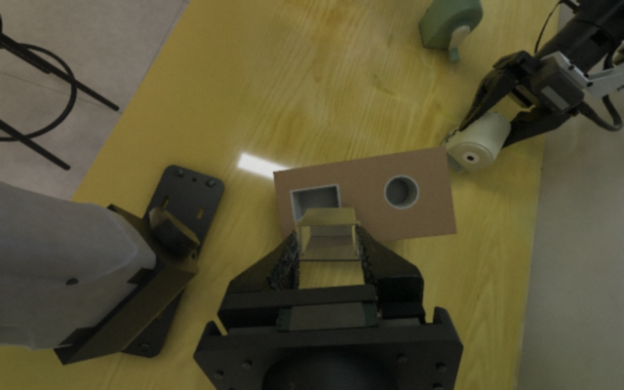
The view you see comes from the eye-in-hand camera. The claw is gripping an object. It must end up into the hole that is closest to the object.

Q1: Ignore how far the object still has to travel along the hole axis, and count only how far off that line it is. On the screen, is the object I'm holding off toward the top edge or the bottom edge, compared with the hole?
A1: bottom

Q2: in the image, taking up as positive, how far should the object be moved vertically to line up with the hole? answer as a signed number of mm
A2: +17.0 mm

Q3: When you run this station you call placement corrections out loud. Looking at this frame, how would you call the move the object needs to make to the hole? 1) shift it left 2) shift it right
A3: 1

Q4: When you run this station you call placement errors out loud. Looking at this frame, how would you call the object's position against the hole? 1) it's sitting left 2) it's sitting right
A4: 2

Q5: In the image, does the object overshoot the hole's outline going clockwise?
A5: Yes.

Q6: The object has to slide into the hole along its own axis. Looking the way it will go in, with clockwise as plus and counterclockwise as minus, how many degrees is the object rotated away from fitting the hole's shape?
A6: +6°

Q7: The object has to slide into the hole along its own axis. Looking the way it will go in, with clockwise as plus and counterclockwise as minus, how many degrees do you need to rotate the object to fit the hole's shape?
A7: -6°

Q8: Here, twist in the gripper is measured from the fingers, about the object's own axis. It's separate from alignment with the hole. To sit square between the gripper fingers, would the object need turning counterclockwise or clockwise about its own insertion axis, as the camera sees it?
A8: Counterclockwise

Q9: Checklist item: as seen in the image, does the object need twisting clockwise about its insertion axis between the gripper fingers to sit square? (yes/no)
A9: No

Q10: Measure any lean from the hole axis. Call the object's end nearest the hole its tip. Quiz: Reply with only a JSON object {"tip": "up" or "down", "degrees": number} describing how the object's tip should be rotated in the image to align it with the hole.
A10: {"tip": "down", "degrees": 8}

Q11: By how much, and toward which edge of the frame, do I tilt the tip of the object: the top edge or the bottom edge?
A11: 8° toward the bottom edge

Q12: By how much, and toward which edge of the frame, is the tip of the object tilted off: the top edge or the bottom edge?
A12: 8° toward the top edge
